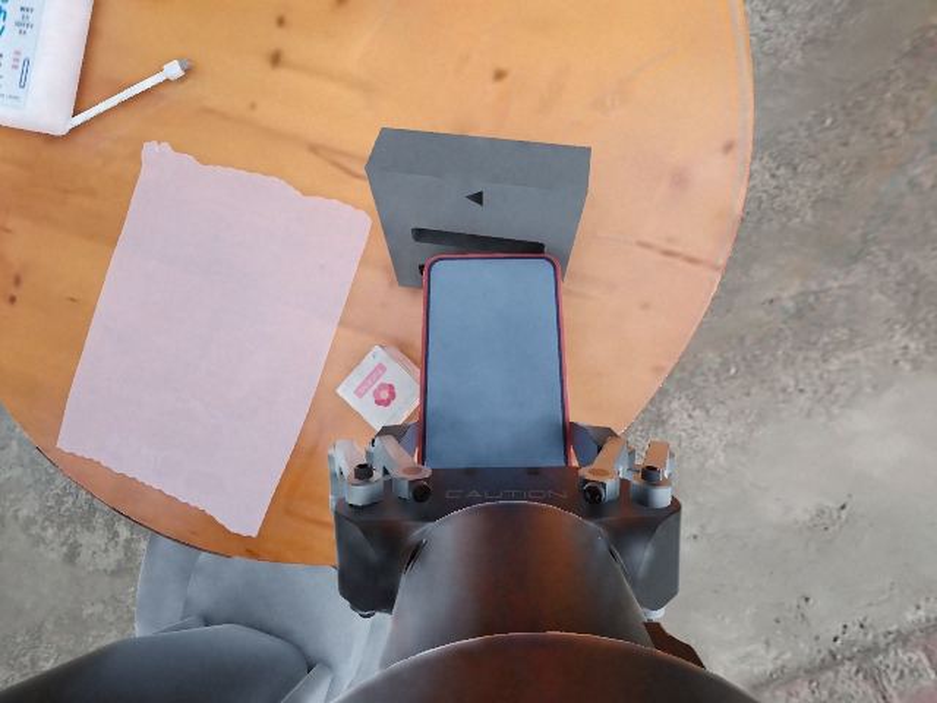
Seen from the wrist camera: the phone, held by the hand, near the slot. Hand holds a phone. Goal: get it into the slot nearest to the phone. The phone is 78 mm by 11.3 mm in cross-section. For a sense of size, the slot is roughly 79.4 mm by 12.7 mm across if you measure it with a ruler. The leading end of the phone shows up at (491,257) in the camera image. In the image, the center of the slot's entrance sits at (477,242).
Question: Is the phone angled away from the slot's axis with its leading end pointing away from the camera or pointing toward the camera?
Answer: Toward
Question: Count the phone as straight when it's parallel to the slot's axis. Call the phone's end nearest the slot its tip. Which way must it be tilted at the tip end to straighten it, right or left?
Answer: right
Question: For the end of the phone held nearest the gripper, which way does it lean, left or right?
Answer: right
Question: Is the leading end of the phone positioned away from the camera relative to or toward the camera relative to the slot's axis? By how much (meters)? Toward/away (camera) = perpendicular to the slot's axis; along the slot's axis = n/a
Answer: Away, 0.0012 m
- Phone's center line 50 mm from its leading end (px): (492,339)
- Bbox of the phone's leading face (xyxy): [433, 252, 550, 262]
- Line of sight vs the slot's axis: 50°
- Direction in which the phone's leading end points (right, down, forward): [0.00, -0.96, 0.27]
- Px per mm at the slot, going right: 1.7
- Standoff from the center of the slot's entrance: 0.0075 m
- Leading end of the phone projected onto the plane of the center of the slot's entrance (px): (493,247)
